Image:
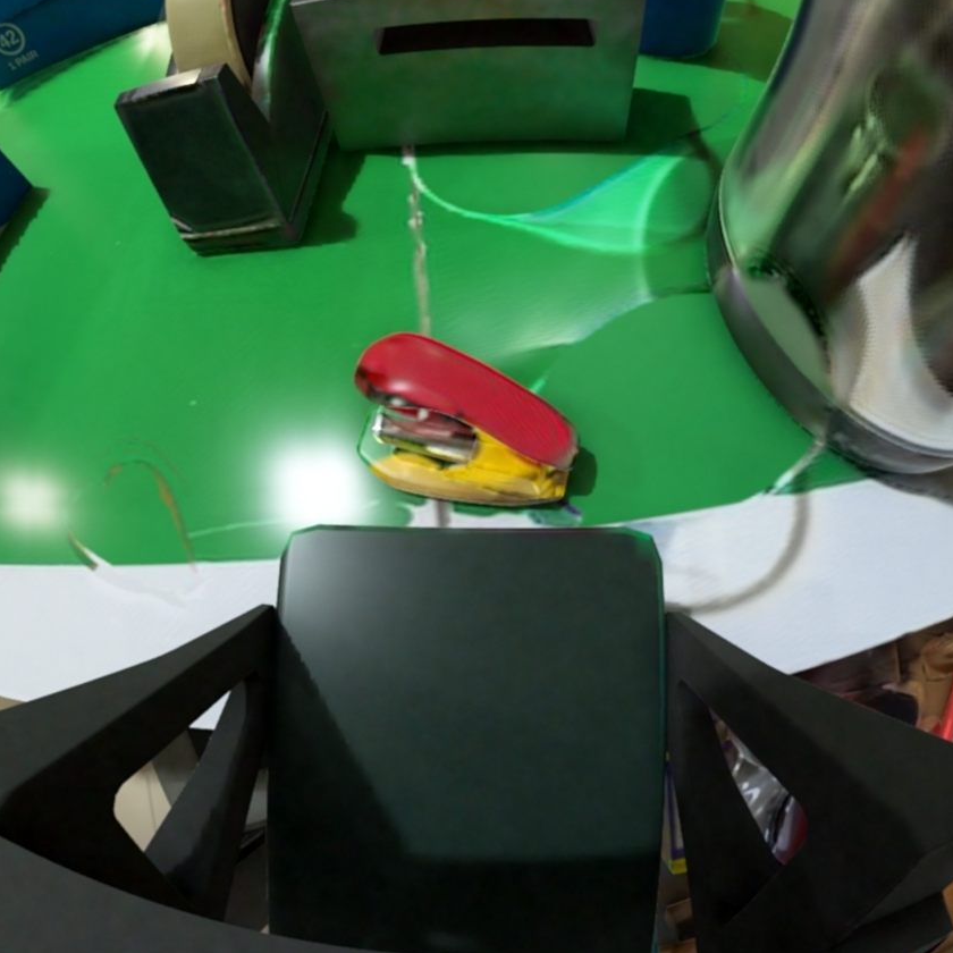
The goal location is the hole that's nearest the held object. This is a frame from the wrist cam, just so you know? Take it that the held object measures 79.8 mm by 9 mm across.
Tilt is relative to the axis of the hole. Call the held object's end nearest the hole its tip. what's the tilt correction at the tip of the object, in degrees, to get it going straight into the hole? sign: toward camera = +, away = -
+3.3°

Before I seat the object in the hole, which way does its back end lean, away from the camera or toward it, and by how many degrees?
Toward the camera, by 3.3 degrees.

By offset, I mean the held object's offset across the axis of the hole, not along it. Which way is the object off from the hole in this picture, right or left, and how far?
Left, 2.9 mm

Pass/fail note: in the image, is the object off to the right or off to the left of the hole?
Off to the left

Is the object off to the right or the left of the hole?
It's off to the left.
